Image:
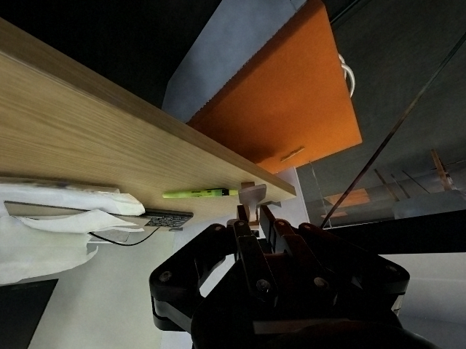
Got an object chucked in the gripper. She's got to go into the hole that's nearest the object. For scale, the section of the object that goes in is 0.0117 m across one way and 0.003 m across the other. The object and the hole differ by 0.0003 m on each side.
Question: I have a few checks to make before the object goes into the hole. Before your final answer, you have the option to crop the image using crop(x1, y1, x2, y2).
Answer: crop(210, 170, 310, 270)
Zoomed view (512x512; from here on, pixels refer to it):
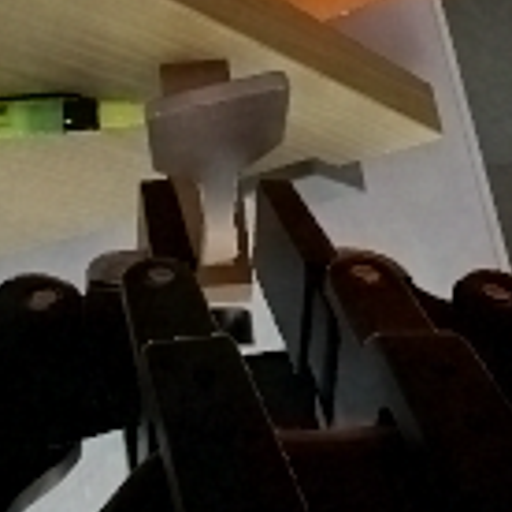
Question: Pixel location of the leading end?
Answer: [219, 256]
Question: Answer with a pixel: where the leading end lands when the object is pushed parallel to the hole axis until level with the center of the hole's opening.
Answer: [220, 261]
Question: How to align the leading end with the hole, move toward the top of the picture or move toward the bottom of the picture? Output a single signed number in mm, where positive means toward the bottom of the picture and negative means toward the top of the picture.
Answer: -0.6
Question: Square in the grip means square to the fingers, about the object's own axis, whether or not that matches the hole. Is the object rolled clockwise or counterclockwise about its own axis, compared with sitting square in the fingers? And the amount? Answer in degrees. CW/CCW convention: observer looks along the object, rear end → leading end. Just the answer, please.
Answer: 11 degrees counterclockwise
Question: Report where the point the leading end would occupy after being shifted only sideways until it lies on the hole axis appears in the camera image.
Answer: [216, 254]
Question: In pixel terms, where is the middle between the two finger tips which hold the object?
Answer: [212, 220]
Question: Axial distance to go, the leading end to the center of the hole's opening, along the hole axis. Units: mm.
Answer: Hard to tell from nearly end-on: about 0 to 17 mm. A look from the side would settle it.
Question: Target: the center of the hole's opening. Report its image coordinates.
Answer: [217, 259]
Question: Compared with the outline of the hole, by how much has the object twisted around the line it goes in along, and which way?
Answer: Anticlockwise, 9°.
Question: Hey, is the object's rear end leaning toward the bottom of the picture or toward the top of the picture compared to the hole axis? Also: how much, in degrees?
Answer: 1 degree down
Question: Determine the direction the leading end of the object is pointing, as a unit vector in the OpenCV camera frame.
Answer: [0.12, 0.43, 0.89]
